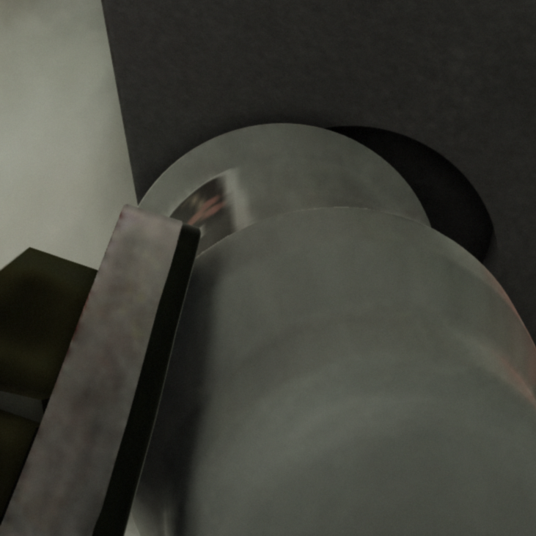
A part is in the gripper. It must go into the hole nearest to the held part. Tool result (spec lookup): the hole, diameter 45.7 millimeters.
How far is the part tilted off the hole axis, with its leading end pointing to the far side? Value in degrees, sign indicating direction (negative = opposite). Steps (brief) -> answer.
Leading end at (282, 281)
50 mm back along its center line: (341, 436)
If it were straight, that would be at (180, 519)
The difference has a component of 107.7 px to the near side
At about 9.09 px/mm, that's 107.7 / 9.09 = 11.8 mm
Its tail end leans asin(11.8 / 50) = 14° that way, so its leading end points to the far side
So: 14

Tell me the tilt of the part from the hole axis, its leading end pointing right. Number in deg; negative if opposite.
-13

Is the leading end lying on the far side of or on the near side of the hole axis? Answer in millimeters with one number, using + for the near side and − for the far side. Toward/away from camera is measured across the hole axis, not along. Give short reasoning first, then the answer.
Leading end at (282, 281), hole at (355, 263)
Gap along the axis ≈ 19.2 mm
Pushed straight in, it lands at (303, 229)
Its miss has a component of 15.2 px to the near side
Scale that way ≈ 5.67 px/mm
Offset = 15.2 / 5.67 = 2.7 mm
So: 2.7
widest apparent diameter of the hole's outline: 283 px
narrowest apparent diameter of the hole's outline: 256 px
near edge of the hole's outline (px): (401, 134)
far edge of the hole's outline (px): (315, 377)
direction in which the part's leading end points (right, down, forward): [-0.20, -0.24, 0.95]
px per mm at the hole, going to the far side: 5.6
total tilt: 19 degrees
